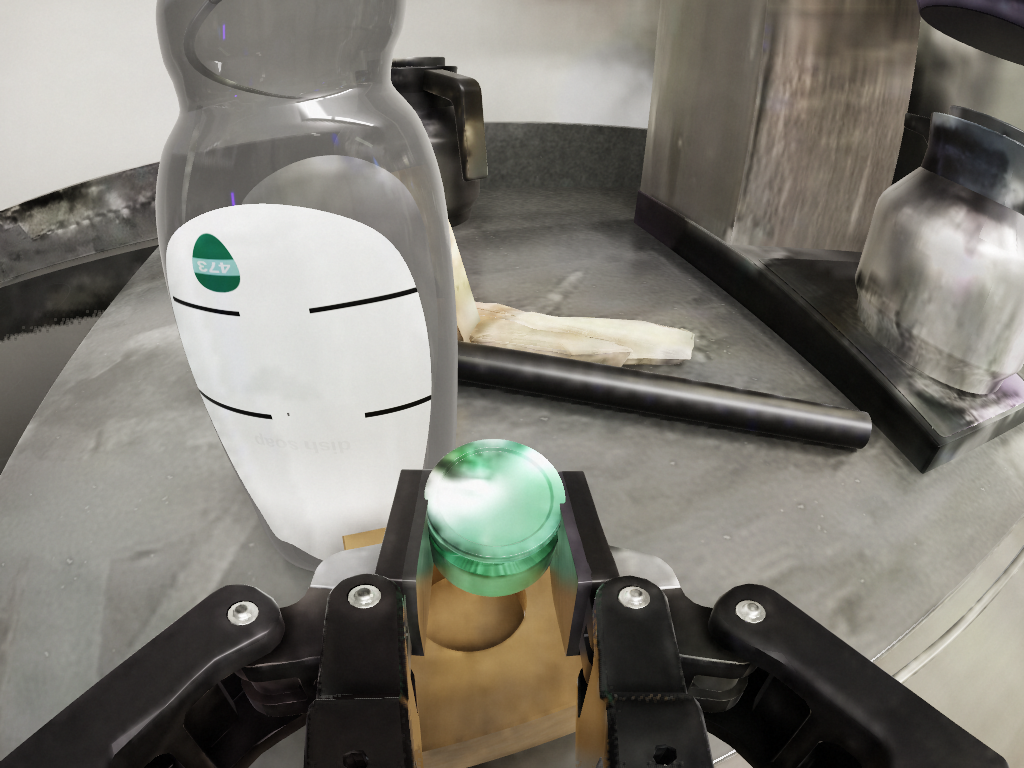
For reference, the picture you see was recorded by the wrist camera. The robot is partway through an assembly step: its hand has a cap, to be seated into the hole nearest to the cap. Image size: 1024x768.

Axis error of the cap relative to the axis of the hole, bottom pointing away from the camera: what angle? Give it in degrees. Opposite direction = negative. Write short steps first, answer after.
If it were straight, the cap would be seen about 37° from end-on
It's seen about 27° from end-on
Its back end leans 37 - 27 = 10° toward the camera, so its bottom points away from the camera
Final answer: 10
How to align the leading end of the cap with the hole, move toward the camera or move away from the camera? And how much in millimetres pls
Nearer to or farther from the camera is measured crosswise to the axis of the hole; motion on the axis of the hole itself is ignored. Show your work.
Bottom at [491, 537], hole at [468, 599]
Gap along the axis ≈ 28.6 mm
Pushed straight in, it lands at [490, 597]
Its miss has a component of 1.7 px away from the camera
Scale that way ≈ 3.0 px/mm
Offset = 1.7 / 3.0 = 0.6 mm
Final answer: Toward, 0.6 mm
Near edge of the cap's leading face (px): [493, 597]
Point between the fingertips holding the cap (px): [492, 505]
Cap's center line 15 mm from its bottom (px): [493, 506]
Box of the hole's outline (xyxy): [409, 552, 526, 651]
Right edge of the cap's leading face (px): [555, 536]
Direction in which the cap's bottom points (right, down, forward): [-0.05, 0.70, 0.71]
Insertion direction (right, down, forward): [-0.04, 0.81, 0.58]
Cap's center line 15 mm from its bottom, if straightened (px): [492, 496]
